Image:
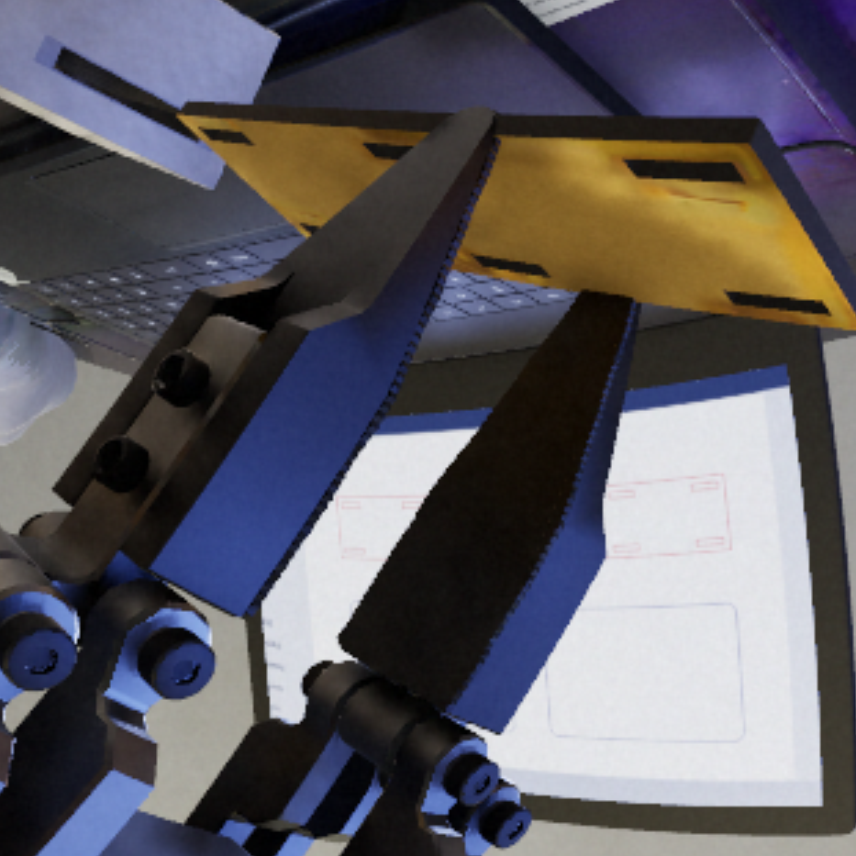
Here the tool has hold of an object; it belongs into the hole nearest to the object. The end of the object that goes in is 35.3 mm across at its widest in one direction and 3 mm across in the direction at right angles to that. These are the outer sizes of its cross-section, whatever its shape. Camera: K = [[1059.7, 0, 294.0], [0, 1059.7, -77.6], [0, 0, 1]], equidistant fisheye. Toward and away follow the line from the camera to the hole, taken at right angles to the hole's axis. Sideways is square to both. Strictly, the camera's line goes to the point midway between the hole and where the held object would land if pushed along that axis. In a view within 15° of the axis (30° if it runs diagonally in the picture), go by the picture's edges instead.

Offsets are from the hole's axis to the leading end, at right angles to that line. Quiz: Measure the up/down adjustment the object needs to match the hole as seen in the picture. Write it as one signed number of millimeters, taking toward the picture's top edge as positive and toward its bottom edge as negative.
+6.7 mm

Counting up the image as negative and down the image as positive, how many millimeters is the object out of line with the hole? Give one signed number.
+6.7 mm

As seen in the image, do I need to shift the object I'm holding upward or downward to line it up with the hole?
upward

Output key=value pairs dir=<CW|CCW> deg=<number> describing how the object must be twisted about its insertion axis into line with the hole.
dir=CCW deg=16.5

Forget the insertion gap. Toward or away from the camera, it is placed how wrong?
Too far away from the camera

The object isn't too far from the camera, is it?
Yes, it is.

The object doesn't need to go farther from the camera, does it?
No, it doesn't.

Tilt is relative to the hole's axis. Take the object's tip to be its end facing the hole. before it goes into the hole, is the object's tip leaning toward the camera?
no

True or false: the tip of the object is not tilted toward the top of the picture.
True

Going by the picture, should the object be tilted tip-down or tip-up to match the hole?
tip-up
